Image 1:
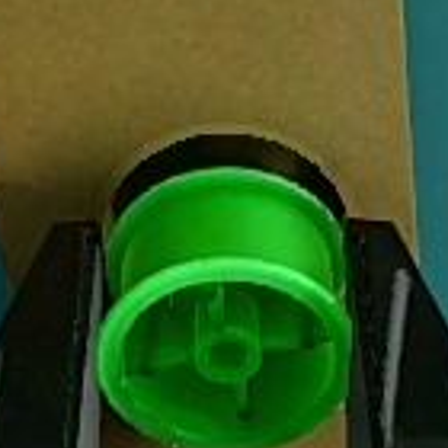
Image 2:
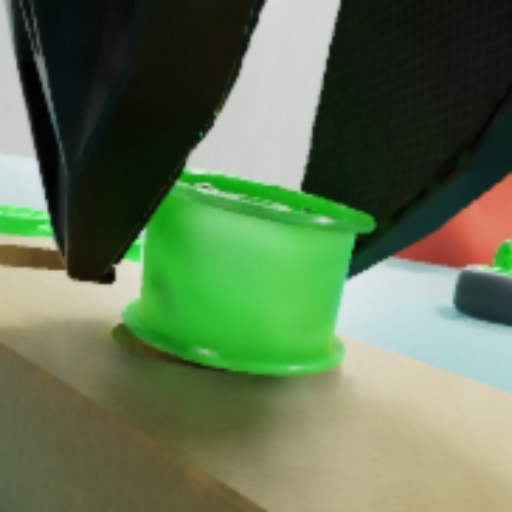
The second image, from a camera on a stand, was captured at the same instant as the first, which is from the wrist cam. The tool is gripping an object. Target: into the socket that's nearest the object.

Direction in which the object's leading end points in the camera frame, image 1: [-0.02, -0.62, 0.78]
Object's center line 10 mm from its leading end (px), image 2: [249, 248]

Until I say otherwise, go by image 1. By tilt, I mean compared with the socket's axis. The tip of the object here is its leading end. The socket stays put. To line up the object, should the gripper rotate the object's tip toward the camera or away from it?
Rotate the tip 5.5° away from the camera.

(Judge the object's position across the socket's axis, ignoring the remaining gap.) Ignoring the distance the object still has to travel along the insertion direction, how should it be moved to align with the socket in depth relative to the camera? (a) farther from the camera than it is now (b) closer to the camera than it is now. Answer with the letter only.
b

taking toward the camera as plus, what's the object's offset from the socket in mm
-2 mm
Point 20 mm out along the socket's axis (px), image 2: [241, 162]
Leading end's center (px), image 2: [237, 334]
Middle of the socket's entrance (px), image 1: [227, 244]
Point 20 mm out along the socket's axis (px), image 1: [224, 353]
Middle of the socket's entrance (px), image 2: [228, 341]
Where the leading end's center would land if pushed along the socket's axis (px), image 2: [236, 345]
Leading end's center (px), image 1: [227, 265]
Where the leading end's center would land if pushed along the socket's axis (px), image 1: [227, 258]

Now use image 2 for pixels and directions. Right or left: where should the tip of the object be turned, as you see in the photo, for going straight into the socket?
right

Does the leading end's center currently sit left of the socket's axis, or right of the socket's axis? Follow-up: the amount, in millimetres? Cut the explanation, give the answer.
1 mm right

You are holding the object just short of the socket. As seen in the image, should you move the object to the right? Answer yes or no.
No
